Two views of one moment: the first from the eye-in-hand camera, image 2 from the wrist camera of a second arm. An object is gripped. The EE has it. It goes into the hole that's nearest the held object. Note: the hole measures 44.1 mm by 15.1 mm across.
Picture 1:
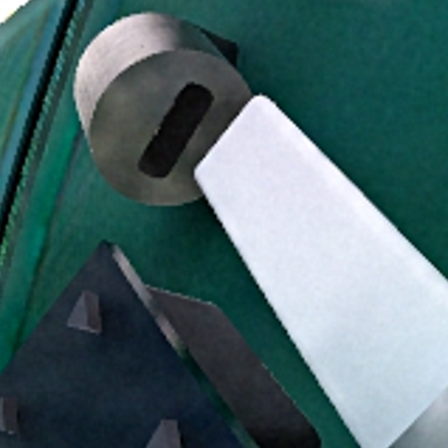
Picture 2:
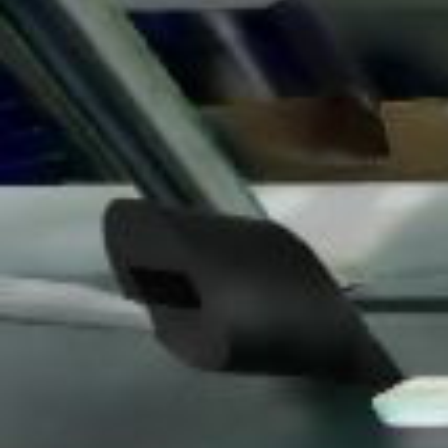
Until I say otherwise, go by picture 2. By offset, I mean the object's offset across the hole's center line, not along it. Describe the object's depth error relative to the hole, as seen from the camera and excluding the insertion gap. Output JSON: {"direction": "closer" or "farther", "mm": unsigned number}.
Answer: {"direction": "closer", "mm": 14.0}

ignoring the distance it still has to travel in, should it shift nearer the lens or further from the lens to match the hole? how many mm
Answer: further from the lens, 14.0 mm

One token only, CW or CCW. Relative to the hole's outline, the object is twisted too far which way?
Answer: CW

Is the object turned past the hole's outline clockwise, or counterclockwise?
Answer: clockwise

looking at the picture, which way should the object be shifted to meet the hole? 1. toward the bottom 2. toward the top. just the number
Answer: 2

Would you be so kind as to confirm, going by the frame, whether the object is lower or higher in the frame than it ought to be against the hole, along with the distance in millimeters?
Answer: Lower, 10.9 mm

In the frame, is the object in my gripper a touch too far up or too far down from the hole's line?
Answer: down
